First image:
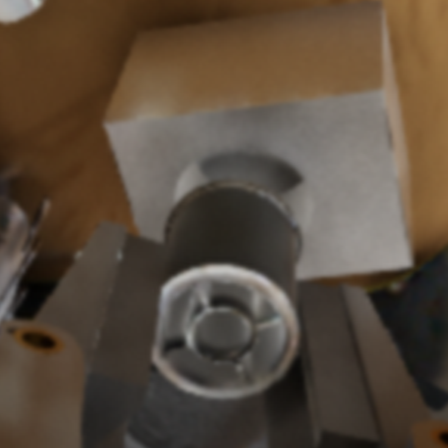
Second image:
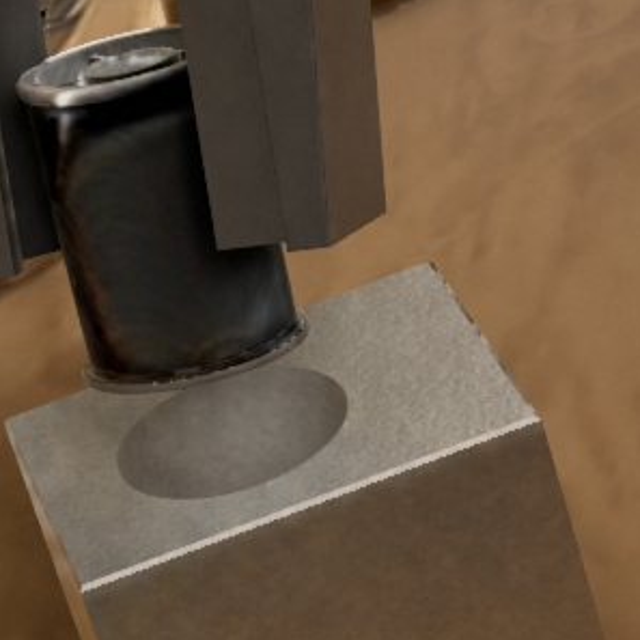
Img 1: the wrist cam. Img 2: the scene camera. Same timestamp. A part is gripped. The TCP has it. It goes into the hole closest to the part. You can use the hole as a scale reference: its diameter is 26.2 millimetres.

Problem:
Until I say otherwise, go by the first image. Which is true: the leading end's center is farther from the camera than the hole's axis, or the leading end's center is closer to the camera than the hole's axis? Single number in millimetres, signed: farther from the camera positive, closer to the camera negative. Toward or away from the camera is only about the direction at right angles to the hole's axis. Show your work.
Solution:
The first image: leading end at [232, 241], hole at [243, 204]
The second image: leading end at [196, 352], hole at [231, 431]
Let g be the gap along the axis, d the offset away from the first image's camera, and s the offset to the right in the first image
s ≈ -0.8 mm
In the first image it looks 7.0 mm out along the axis: 0.6 g + 0.8 d = 7.0
In the second image it looks 9.3 mm out along the axis: 0.88 g - 0.47 d - 0.12 s = 9.3
Solving: g = 10.8 mm, d = 0.6 mm
Answer: +0.6
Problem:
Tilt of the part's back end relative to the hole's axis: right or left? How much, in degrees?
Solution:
1° right
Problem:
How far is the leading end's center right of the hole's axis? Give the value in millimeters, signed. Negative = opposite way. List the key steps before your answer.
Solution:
Leading end at [232, 241], hole at [243, 204]
Gap along the axis ≈ 10.8 mm
Pushed straight in, it lands at [239, 206]
Its miss has a component of 4.2 px left
Scale that way ≈ 5.27 px/mm
Offset = 4.2 / 5.27 = 0.8 mm
Answer: -0.8
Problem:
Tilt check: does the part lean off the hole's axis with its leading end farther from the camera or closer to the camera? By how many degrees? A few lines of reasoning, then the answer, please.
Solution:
If it were straight, the part would be seen about 39° from end-on
It's seen about 27° from end-on
Its back end leans 39 - 27 = 12° closer to the camera, so its leading end points farther from the camera
Answer: 12° farther
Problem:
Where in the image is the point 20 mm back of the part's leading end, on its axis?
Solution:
[226, 294]
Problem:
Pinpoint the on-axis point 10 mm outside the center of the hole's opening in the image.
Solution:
[238, 237]
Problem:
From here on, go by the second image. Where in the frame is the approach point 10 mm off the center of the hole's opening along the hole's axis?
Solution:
[206, 354]
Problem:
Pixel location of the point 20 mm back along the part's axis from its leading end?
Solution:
[155, 177]
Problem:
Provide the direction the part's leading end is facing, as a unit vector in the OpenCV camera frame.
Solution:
[0.23, 0.93, 0.28]
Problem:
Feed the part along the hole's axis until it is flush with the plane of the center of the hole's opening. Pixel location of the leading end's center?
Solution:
[224, 435]
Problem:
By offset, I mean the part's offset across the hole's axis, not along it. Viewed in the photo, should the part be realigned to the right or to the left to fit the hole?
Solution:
Right
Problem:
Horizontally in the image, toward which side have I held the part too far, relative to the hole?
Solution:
The left.
